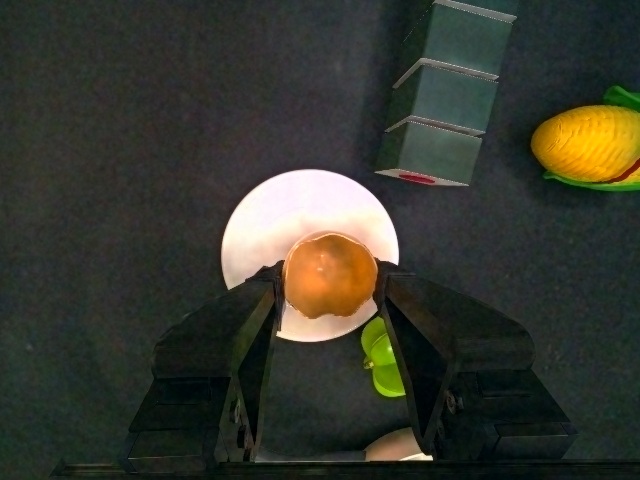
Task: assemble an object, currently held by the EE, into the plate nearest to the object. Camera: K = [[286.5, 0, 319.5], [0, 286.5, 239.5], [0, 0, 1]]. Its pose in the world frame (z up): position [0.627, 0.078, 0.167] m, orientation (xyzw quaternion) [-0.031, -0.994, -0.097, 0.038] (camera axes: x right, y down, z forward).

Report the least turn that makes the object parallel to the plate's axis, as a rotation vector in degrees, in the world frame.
[11, 4, 0]
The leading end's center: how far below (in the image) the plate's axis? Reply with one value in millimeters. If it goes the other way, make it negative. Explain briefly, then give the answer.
Leading end at x=320, y=253, plate at x=310, y=260
Gap along the axis ≈ 5.8 mm
Pushed straight in, it lands at x=319, y=251
Its miss has a component of 9.3 px up in the image
Scale that way ≈ 1.74 px/mm
Offset = 9.3 / 1.74 = 5.3 mm
Final answer: -5.3
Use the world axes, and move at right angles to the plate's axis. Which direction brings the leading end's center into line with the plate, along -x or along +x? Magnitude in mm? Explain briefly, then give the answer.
Move right ≈ -4.9 mm, along [-1.00, 0.05, 0.00]
Move down in the image ≈ 5.4 mm, along [0.05, 1.00, 0.00]
x: -4.9 × -1.0 + 5.4 × 0.05 = 5.2 mm
Final answer: 5.2 mm +x
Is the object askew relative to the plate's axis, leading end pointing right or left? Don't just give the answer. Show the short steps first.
Leading end at x=320, y=253
30 mm back along its center line: x=331, y=281
If it were straight, that would be at x=326, y=269
The difference has a component of 5.1 px right
At about 2.26 px/mm, that's 5.1 / 2.26 = 2.3 mm
Its tail end leans asin(2.3 / 30) = 4° that way, so its leading end points left
Final answer: left
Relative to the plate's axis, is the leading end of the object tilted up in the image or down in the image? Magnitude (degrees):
11° up
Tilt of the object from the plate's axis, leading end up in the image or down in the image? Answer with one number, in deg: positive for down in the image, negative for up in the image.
-11
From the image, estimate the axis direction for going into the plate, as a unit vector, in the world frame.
[0.00, 0.00, -1.00]
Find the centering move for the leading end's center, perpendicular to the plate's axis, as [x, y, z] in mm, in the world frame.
[5.2, 5.1, 0.0]
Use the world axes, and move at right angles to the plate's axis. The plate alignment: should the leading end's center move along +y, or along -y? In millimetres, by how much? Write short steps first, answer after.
Move right ≈ -4.9 mm, along [-1.00, 0.05, 0.00]
Move down in the image ≈ 5.4 mm, along [0.05, 1.00, 0.00]
y: -4.9 × 0.05 + 5.4 × 1.0 = 5.2 mm
Final answer: 5.2 mm +y
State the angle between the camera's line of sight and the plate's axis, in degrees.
15
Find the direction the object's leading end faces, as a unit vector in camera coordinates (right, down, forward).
[-0.16, -0.37, 0.92]
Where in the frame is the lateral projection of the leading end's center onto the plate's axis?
x=311, y=263
